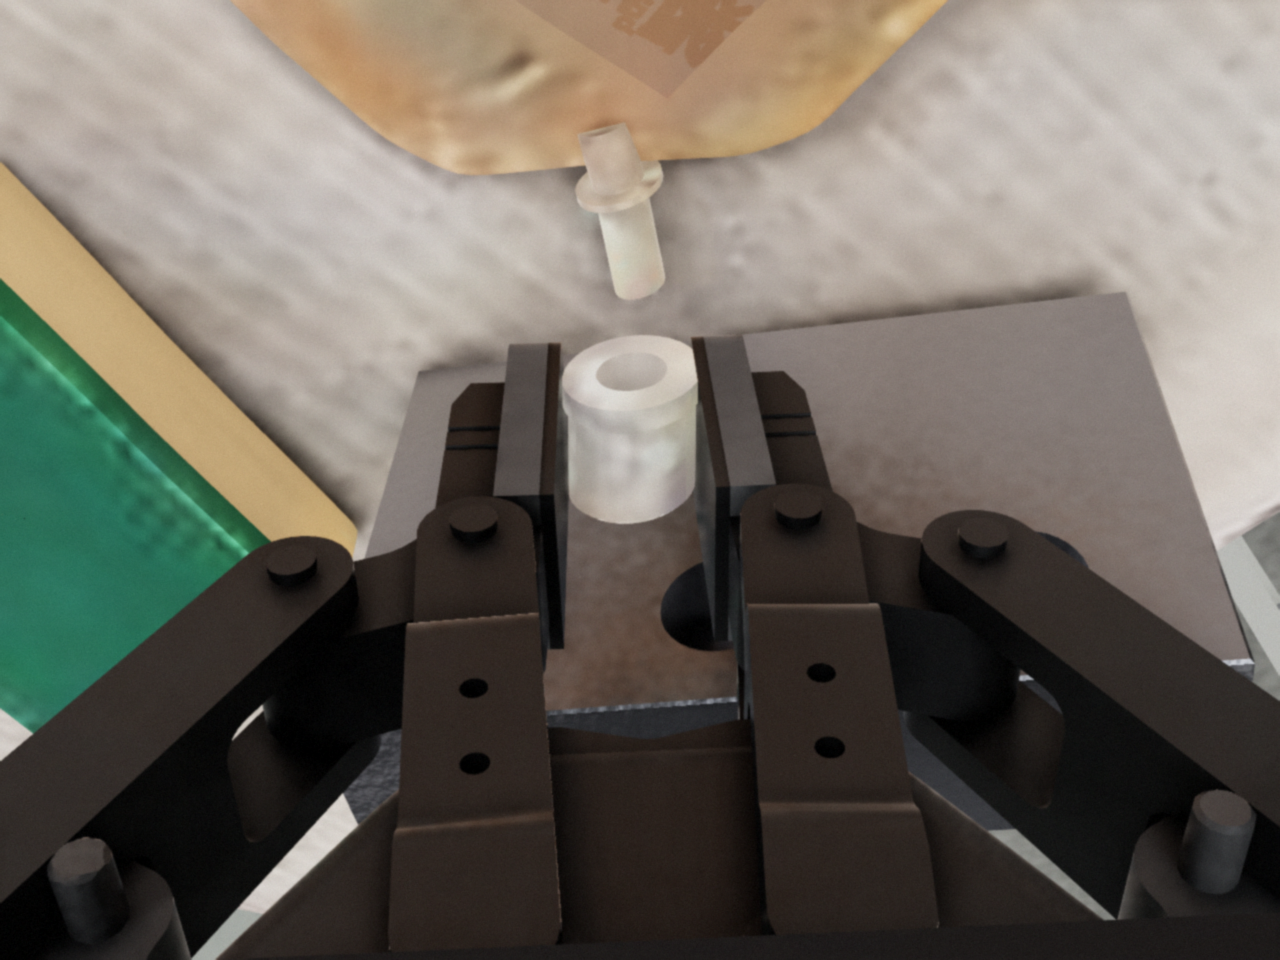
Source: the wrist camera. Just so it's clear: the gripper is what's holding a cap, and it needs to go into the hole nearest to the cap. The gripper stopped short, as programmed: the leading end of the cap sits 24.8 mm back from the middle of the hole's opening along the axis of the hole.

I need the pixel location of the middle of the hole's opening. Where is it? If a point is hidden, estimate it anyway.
x=722, y=602
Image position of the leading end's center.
x=629, y=493
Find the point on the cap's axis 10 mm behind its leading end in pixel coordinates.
x=629, y=428
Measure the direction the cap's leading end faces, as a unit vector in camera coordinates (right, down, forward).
[-0.01, 0.83, 0.55]
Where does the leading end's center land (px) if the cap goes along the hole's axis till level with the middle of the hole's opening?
x=660, y=625
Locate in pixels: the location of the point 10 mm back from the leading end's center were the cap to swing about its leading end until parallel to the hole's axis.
x=614, y=434
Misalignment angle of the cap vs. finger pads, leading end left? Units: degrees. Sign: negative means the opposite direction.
1.9
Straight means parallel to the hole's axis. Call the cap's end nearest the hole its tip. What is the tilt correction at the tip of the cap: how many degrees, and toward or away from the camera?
5.1° away from the camera
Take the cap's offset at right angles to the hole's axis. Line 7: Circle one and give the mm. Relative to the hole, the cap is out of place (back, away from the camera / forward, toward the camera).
Forward, toward the camera, 2.0 mm
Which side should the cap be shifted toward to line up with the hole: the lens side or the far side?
the far side
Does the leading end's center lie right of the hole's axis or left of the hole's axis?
left
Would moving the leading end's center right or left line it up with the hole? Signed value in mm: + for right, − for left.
9.2
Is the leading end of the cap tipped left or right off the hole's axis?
left
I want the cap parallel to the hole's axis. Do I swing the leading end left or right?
right
